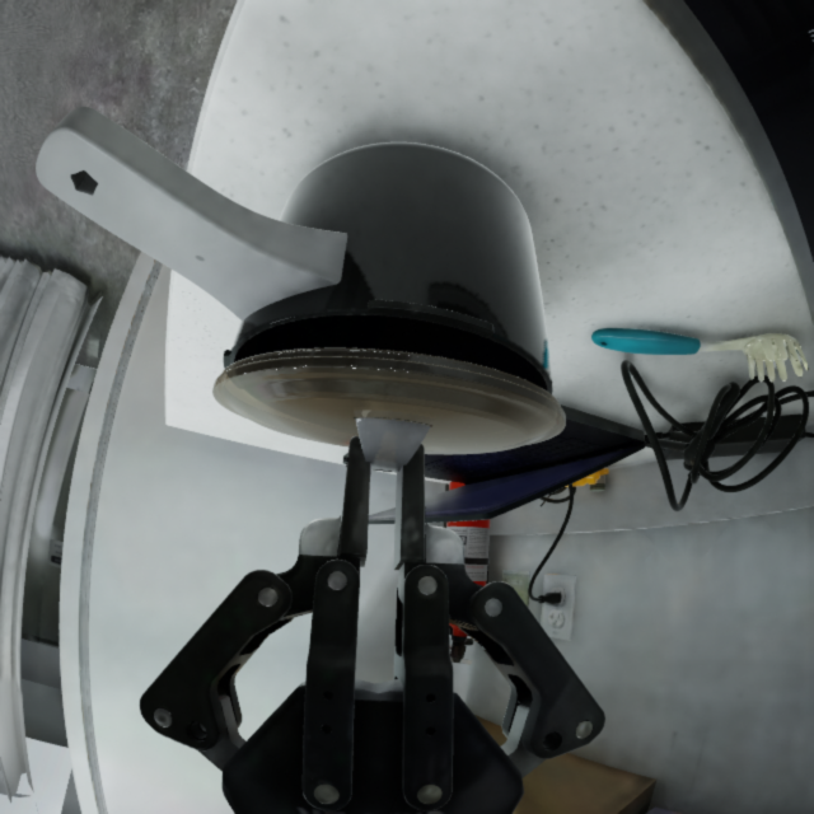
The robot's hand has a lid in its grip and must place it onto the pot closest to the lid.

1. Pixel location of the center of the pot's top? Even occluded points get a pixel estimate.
(388, 397)
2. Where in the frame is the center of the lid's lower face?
(388, 409)
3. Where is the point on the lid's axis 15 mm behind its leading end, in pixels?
(384, 454)
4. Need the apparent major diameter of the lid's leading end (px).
344
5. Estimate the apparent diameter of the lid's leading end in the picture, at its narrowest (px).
86
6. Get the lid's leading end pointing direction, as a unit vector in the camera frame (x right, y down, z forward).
[0.08, -0.97, 0.23]
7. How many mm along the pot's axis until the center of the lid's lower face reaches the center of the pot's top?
7 mm
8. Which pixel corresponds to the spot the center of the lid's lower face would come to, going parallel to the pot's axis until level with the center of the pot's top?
(390, 389)
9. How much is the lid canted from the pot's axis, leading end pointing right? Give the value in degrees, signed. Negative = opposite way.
0
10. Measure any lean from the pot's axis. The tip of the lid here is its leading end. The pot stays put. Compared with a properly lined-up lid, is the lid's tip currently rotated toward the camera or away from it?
The tip is rotated 6° toward the camera.
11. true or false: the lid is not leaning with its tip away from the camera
true
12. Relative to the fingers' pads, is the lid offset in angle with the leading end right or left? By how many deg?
2° right
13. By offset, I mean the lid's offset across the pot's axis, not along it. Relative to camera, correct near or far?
Far
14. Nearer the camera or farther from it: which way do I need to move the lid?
Farther from it.
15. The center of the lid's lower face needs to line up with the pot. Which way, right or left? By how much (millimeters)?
0 mm
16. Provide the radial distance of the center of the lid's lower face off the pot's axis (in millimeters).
9
